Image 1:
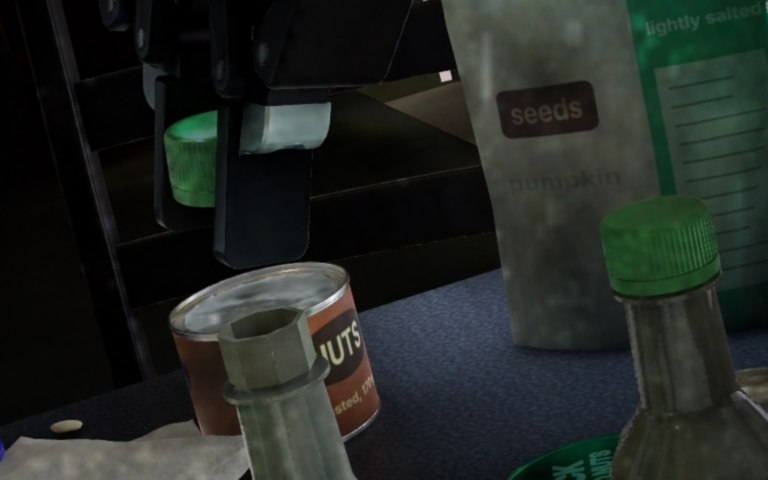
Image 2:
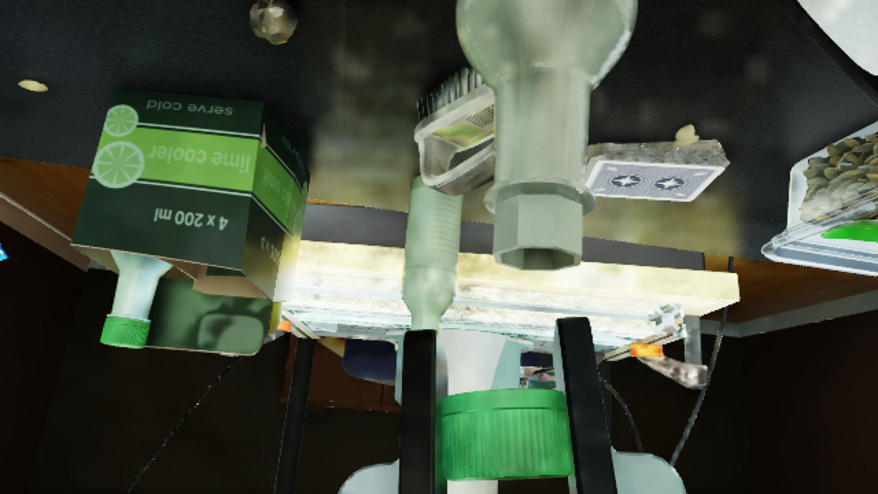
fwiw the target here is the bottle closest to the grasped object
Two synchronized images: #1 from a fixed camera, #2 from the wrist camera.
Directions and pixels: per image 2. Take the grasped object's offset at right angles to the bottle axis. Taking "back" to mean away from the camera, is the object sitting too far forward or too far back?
too far forward
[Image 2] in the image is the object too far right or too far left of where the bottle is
too far left
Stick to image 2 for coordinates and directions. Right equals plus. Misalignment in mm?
-6.5 mm
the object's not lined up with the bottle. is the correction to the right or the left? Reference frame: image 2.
to the right
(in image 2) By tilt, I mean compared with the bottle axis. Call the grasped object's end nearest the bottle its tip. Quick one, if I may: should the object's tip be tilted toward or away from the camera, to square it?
Toward
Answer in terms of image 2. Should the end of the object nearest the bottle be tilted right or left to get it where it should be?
right
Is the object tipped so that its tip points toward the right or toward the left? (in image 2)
Its tip points toward the left.
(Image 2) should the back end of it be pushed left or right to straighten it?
left
